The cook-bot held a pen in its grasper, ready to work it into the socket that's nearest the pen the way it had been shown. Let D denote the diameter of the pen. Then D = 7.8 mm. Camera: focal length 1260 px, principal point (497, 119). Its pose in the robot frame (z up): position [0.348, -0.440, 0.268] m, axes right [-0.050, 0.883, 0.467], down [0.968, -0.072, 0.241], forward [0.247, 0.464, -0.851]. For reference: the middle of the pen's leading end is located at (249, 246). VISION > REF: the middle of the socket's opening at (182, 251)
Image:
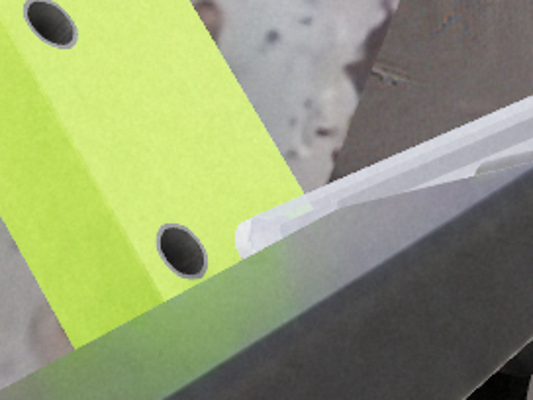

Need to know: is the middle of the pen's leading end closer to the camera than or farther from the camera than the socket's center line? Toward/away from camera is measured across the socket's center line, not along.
closer
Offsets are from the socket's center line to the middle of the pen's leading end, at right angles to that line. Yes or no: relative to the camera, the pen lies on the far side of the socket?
No
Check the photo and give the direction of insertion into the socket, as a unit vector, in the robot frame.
[0.65, -0.50, -0.57]
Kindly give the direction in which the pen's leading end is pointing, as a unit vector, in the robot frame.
[0.49, -0.57, -0.66]
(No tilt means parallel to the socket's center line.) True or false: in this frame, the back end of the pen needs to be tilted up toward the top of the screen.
True
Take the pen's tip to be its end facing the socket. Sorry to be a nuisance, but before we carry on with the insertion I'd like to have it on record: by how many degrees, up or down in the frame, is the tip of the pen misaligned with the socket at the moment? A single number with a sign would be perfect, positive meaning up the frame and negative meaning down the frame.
+11°
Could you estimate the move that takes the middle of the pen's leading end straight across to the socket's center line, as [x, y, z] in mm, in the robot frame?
[-4.5, -0.2, -5.0]
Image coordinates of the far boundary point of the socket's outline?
(196, 240)
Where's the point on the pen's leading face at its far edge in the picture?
(262, 236)
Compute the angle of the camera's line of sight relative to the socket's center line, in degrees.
51°
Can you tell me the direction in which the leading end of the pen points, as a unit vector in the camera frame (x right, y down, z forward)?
[-0.84, 0.36, 0.42]
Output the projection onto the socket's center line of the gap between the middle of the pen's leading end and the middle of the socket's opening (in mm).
13.6 mm
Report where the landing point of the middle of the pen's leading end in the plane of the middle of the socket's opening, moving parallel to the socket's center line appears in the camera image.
(192, 289)
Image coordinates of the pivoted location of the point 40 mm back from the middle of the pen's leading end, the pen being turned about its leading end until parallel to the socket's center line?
(441, 105)
